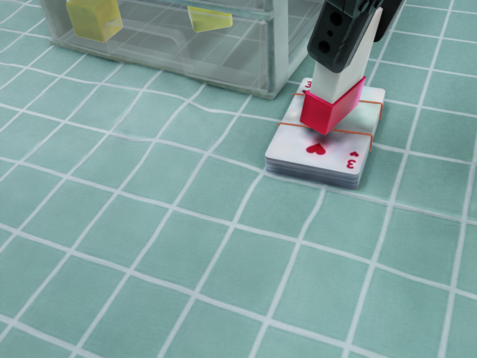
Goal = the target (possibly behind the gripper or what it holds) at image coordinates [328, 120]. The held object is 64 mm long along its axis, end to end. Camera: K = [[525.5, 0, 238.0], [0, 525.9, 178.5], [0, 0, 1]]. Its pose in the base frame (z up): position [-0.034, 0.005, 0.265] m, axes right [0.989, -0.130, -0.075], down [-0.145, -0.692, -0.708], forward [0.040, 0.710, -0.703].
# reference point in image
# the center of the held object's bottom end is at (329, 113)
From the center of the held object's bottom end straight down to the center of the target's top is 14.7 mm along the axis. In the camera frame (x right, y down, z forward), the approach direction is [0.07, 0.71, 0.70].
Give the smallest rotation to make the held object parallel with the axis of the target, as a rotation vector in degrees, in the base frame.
[-3, -8, 0]
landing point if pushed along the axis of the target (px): (328, 132)
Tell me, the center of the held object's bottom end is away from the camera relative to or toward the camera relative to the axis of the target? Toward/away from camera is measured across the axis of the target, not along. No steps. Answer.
toward
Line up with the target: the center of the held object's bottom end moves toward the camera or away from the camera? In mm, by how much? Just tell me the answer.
away, 11.5 mm
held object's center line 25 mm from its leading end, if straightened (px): (331, 77)
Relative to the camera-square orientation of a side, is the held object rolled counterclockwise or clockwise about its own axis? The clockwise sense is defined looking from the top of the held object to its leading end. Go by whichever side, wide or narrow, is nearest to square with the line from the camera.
clockwise
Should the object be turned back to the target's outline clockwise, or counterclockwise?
counterclockwise
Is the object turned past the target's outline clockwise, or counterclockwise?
clockwise
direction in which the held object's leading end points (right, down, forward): [-0.08, 0.68, 0.73]
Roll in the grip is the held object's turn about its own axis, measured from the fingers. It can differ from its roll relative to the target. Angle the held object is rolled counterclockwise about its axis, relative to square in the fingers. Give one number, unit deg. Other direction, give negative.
0
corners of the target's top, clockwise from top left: (302, 76), (387, 89), (360, 176), (262, 156)
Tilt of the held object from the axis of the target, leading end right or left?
left
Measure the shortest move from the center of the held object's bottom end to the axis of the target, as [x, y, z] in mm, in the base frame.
[3.1, 11.1, 0.0]
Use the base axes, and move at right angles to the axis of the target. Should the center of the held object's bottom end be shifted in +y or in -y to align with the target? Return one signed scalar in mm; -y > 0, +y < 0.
-11.1
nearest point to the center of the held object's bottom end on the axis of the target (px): (329, 101)
